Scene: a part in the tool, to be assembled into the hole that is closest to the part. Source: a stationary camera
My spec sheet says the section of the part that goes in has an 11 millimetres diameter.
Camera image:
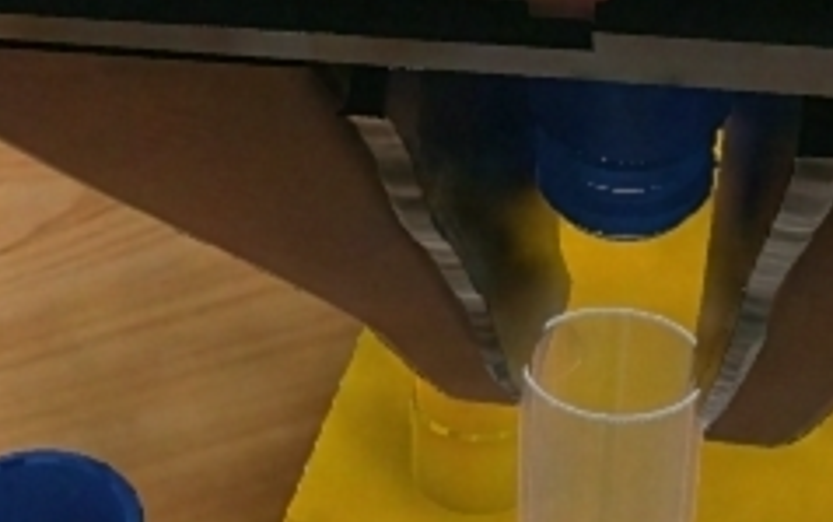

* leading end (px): (624, 189)
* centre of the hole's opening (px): (614, 362)
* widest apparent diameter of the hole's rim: 178 px
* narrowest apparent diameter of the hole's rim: 106 px
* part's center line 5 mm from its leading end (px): (626, 132)
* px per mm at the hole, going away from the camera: 9.4
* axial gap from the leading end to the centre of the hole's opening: 11.6 mm
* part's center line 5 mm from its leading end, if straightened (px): (627, 122)
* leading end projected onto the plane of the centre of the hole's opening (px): (616, 334)

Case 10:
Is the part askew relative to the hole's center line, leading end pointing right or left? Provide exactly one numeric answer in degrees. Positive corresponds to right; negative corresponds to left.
0

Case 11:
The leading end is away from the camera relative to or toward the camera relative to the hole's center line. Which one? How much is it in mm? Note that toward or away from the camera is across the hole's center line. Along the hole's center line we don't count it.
away, 3.1 mm

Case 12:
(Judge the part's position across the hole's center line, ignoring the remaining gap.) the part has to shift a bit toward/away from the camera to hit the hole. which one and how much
toward, 3.1 mm

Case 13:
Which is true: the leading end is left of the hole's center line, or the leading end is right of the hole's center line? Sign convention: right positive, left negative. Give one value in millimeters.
0.1

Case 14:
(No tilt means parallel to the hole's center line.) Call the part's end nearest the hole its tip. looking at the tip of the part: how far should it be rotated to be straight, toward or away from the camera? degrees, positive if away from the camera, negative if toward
-12°

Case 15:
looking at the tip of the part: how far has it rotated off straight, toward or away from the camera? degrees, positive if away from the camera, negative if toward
+12°
